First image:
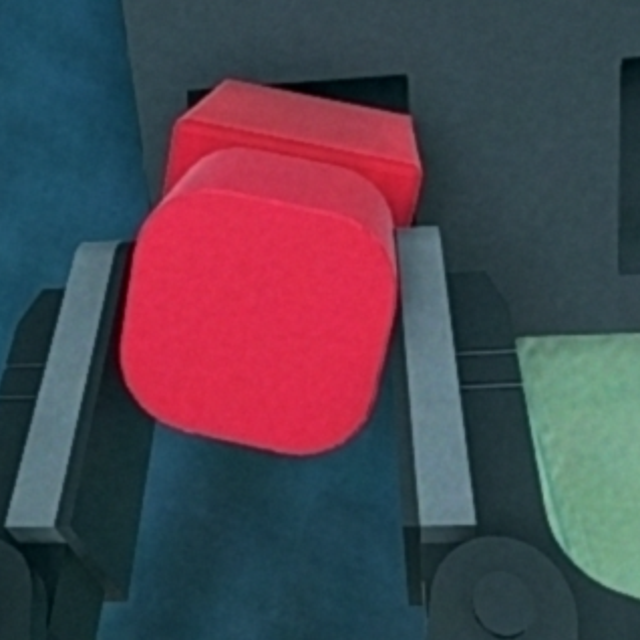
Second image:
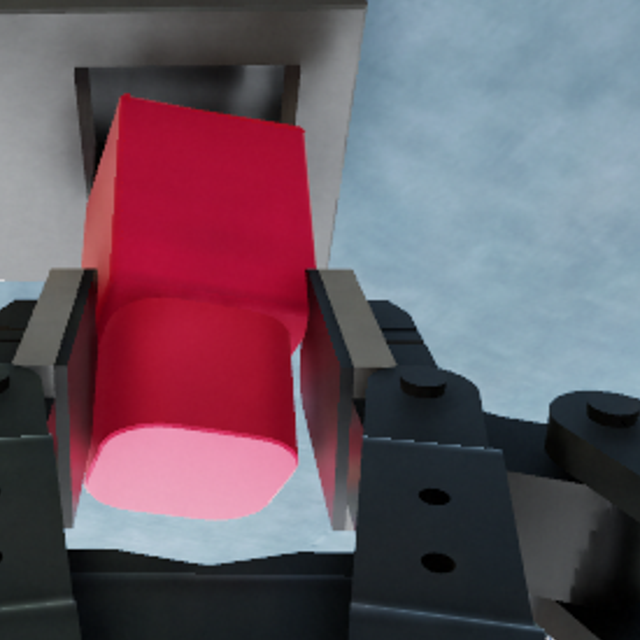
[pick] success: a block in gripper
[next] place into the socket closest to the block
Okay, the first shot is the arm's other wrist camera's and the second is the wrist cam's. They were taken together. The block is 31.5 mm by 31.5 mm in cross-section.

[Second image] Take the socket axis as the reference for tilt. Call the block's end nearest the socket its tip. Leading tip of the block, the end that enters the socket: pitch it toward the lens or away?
Away

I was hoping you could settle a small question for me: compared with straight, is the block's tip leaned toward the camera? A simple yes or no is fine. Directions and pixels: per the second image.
Yes

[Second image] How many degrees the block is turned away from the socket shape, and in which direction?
15° clockwise

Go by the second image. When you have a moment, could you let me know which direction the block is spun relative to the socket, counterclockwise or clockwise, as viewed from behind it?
Clockwise

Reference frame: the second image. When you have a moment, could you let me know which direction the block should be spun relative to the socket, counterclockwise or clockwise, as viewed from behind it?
Counterclockwise

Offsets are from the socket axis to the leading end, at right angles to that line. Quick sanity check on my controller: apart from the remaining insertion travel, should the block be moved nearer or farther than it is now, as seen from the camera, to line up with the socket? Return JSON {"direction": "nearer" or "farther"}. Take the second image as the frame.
{"direction": "nearer"}

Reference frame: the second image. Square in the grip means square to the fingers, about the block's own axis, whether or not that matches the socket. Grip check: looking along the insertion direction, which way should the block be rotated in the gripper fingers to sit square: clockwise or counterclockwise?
Counterclockwise

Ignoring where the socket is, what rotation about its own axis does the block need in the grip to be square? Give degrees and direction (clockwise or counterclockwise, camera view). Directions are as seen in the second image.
15° counterclockwise
